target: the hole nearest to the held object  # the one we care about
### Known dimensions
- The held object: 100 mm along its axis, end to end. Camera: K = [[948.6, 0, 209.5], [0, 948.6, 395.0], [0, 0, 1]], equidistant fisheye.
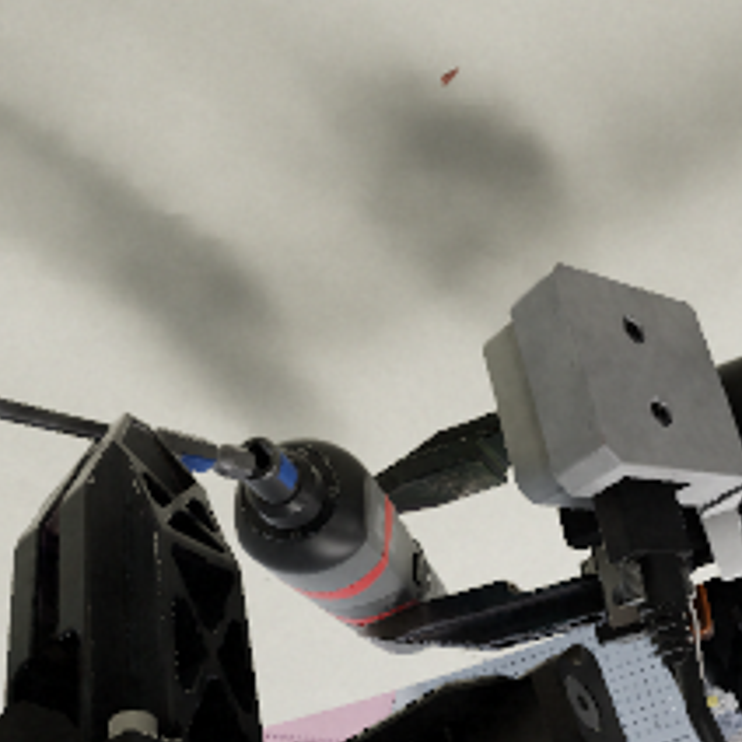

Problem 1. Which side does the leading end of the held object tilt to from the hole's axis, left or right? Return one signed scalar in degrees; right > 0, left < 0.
+20
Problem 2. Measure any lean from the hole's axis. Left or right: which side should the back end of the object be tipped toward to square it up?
Right
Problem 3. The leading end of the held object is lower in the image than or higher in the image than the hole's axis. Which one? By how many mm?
2 mm lower
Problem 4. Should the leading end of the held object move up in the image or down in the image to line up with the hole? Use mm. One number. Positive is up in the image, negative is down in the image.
+2
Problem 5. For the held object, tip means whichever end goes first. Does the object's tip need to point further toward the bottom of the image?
Yes
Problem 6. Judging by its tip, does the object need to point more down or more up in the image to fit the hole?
down
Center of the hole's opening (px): (255, 458)
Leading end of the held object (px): (245, 464)
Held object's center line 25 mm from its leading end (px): (160, 445)
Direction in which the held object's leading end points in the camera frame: [0.66, 0.20, 0.72]
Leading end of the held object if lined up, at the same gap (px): (250, 453)
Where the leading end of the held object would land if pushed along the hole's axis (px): (250, 470)
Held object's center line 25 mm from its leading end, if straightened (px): (199, 420)
